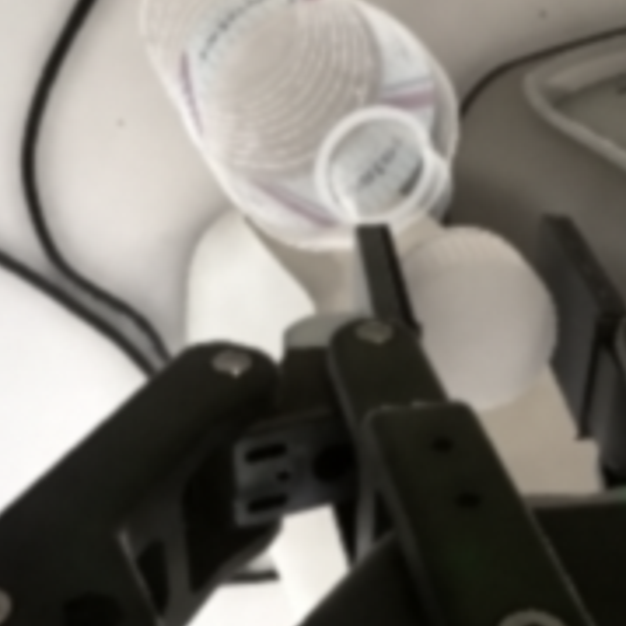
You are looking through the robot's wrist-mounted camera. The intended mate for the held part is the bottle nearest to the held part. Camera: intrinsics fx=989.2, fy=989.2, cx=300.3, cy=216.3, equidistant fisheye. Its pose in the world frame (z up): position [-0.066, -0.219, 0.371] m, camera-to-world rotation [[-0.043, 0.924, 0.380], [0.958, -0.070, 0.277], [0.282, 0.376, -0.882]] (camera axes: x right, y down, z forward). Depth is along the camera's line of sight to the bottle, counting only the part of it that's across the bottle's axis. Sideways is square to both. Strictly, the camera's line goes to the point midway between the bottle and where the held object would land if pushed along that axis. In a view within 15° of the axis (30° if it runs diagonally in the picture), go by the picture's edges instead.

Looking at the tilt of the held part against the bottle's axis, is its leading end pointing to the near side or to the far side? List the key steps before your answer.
If it were straight, the held part would be seen about 38° from end-on
It's seen about 21° from end-on
Its back end leans 38 - 21 = 17° to the near side, so its leading end points to the far side
Final answer: Far side

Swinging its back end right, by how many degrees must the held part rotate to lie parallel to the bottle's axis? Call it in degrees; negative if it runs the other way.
4

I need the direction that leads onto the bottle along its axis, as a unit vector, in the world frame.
[0.00, 0.00, -1.00]

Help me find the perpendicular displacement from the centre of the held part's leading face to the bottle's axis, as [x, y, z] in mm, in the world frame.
[-5.4, 4.5, 0.0]

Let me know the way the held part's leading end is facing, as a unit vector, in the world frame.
[0.16, 0.25, -0.95]

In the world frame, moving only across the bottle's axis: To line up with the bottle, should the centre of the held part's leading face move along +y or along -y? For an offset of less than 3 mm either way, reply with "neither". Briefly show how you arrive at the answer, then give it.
Move right ≈ 7.0 mm, along [-0.71, 0.71, 0.00]
Move to the far side ≈ -0.6 mm, along [0.71, 0.71, 0.00]
y: 7.0 × 0.71 + -0.6 × 0.71 = 4.5 mm
Final answer: +y

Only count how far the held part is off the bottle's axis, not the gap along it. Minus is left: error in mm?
-7.0 mm

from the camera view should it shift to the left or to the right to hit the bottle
to the right

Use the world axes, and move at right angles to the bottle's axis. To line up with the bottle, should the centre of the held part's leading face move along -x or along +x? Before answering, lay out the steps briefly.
Move right ≈ 7.0 mm, along [-0.71, 0.71, 0.00]
Move to the far side ≈ -0.6 mm, along [0.71, 0.71, 0.00]
x: 7.0 × -0.71 + -0.6 × 0.71 = -5.4 mm
Final answer: -x
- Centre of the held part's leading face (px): [457, 302]
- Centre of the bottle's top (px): [403, 195]
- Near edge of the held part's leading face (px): [407, 248]
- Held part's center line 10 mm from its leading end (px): [469, 321]
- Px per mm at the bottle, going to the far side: 4.1
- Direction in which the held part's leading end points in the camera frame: [-0.04, -0.23, 0.97]
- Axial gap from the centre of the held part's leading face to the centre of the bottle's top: 38.3 mm
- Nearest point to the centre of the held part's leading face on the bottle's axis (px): [484, 272]
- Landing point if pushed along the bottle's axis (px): [381, 220]
